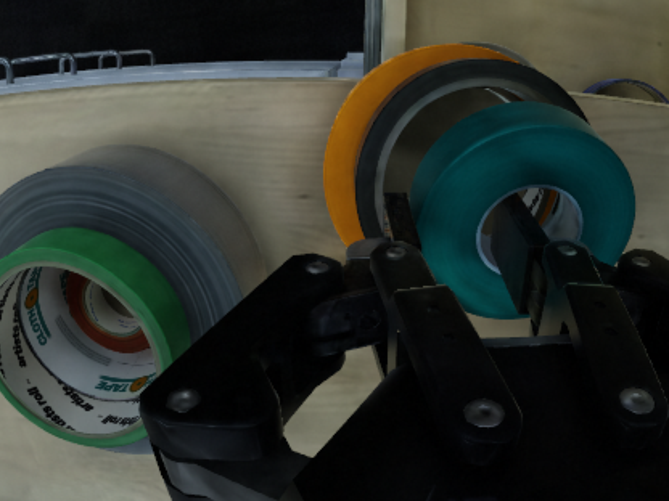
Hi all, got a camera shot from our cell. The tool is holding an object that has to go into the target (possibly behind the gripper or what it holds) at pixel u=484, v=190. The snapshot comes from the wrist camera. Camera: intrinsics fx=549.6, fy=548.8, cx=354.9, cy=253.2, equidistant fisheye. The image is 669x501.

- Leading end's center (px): x=514, y=201
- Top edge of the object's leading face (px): x=531, y=100
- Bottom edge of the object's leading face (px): x=498, y=285
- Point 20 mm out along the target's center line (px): x=498, y=205
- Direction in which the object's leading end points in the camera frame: [-0.02, -0.59, 0.81]
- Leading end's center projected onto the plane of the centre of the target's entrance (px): x=503, y=190
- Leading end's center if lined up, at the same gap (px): x=494, y=201
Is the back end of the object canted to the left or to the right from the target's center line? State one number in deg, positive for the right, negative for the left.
1.1
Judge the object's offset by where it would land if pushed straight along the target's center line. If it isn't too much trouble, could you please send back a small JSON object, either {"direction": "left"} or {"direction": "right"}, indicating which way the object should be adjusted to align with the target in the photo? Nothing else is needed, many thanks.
{"direction": "left"}
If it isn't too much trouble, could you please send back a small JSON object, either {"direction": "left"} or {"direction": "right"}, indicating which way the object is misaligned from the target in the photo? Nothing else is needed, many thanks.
{"direction": "right"}
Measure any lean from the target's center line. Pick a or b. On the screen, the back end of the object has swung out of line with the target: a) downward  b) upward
a
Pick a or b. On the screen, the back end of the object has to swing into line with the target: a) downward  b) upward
b
